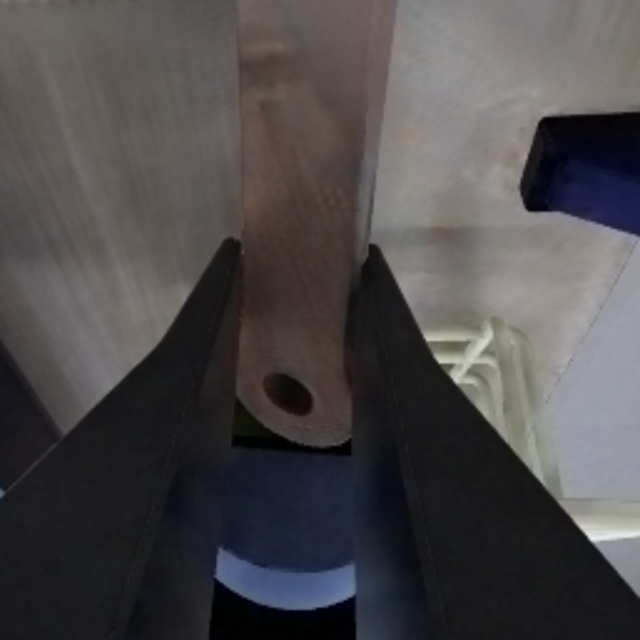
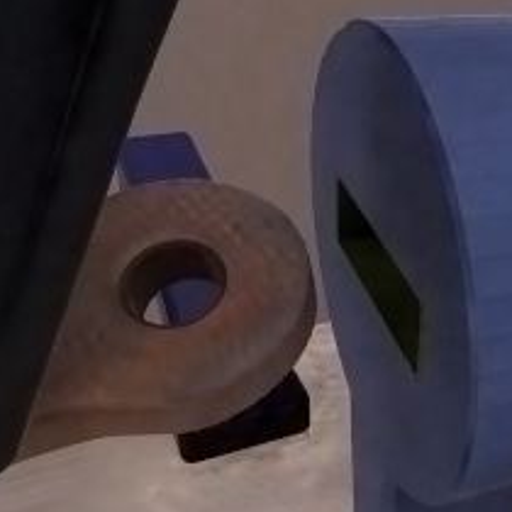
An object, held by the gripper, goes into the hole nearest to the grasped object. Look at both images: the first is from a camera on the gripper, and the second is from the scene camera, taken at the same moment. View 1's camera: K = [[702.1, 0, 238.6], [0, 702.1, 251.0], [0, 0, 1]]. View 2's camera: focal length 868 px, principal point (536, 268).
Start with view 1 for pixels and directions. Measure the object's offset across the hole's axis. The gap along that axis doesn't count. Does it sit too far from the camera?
No.
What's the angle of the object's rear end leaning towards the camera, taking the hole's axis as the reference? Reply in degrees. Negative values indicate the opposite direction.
-12
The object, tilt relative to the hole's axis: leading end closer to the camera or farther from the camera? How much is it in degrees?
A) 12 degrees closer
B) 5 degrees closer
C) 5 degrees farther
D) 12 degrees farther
A
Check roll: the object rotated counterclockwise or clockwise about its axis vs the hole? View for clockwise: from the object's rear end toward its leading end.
Clockwise
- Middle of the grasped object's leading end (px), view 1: (295, 426)
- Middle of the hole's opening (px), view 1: (295, 428)
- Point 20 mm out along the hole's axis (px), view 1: (299, 380)
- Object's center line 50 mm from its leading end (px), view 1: (306, 210)
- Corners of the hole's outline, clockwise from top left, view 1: (229, 402), (366, 413), (366, 457), (223, 445)
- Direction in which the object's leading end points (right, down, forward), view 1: [0.02, 0.78, 0.63]
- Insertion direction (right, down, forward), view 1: [0.04, 0.63, 0.78]
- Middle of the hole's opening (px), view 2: (374, 268)
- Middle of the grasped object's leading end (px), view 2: (307, 257)
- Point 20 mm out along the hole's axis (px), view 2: (183, 299)
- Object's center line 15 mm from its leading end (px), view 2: (162, 306)
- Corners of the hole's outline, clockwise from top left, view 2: (337, 175), (421, 303), (416, 376), (337, 240)
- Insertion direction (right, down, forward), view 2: [0.88, -0.16, 0.45]
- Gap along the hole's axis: 7.4 mm
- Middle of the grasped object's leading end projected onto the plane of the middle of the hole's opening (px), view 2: (374, 247)
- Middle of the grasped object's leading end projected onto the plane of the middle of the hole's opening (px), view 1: (294, 442)
